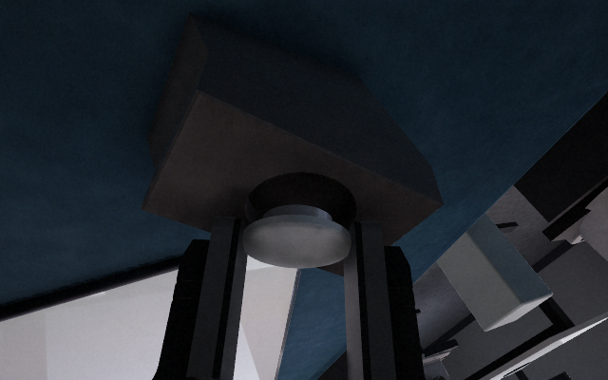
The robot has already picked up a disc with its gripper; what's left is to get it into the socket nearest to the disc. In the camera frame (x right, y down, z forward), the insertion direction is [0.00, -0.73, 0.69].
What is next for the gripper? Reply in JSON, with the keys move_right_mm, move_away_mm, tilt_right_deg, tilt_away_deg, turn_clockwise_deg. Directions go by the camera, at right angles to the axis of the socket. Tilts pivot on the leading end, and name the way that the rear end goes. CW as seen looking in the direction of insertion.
{"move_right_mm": 0.9, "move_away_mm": -0.4, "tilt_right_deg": 1, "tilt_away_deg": -13, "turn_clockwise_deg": 0}
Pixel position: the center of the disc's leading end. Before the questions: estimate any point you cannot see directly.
(297, 221)
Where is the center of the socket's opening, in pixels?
(300, 212)
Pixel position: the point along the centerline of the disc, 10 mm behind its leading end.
(296, 255)
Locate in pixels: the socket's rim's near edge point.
(301, 172)
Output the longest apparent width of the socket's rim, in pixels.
111
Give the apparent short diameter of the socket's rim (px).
72
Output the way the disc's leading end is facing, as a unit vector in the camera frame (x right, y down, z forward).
[0.03, -0.86, 0.50]
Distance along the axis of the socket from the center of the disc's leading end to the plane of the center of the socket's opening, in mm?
2.9 mm
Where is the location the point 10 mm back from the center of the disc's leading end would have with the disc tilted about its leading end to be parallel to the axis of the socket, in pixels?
(297, 251)
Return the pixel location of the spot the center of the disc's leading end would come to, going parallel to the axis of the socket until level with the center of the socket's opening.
(297, 213)
